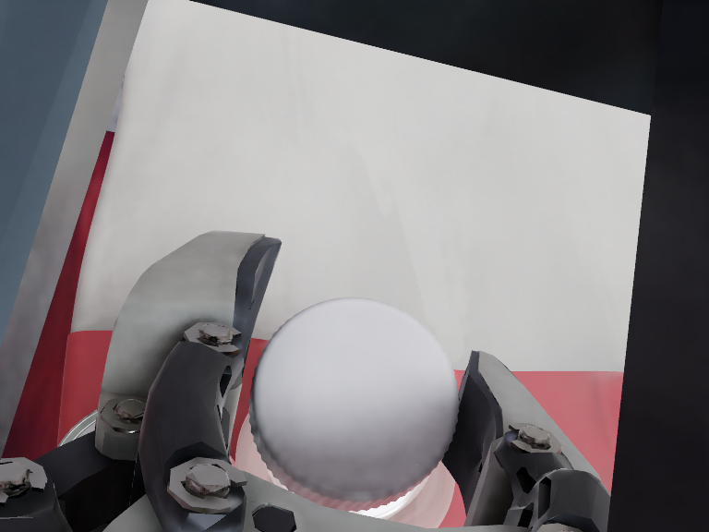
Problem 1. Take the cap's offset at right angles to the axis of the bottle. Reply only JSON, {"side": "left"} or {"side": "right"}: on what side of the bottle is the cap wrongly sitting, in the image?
{"side": "left"}
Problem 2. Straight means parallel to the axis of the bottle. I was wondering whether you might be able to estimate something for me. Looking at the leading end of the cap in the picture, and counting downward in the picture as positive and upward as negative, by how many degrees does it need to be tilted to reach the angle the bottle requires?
-2°
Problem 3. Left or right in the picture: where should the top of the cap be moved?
Left
